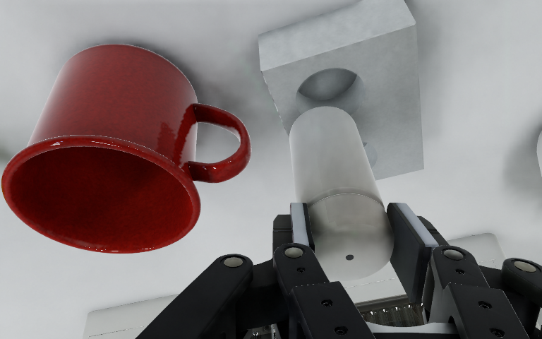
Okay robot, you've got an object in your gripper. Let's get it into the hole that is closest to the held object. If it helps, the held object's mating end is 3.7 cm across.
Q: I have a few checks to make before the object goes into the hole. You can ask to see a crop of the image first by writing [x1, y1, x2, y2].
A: [120, 0, 450, 330]
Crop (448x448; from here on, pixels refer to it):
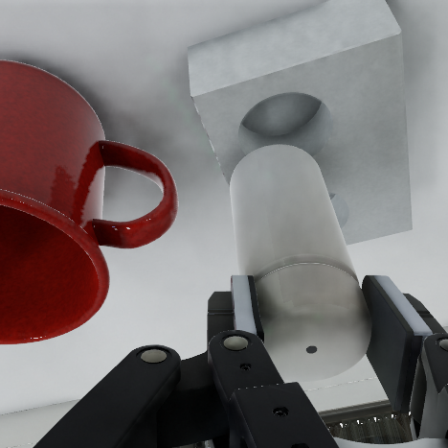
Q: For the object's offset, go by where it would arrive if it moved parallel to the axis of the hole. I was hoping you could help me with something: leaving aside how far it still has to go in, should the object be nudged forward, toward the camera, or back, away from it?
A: forward
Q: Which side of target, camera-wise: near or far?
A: Far.
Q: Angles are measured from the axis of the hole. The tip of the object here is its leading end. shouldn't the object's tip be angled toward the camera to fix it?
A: yes
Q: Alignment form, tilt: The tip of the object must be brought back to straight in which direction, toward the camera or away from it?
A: The tip must be brought back 11° toward the camera.
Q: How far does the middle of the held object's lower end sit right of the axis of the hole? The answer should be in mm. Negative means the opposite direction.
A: -8.2
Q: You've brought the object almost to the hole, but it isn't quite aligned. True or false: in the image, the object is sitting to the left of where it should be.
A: True
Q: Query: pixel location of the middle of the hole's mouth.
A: (285, 132)
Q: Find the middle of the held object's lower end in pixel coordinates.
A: (274, 181)
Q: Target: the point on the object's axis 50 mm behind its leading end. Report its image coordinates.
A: (292, 264)
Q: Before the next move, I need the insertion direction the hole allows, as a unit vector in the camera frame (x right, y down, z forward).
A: [-0.06, -0.76, 0.65]
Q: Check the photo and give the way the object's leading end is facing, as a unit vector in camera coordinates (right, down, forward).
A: [-0.02, -0.62, 0.78]
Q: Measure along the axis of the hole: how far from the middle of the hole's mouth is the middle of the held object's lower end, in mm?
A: 11.5 mm
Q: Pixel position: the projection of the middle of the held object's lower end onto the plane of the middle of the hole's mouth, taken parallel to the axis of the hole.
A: (271, 162)
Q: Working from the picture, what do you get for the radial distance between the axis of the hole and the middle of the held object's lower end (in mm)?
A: 16.5 mm
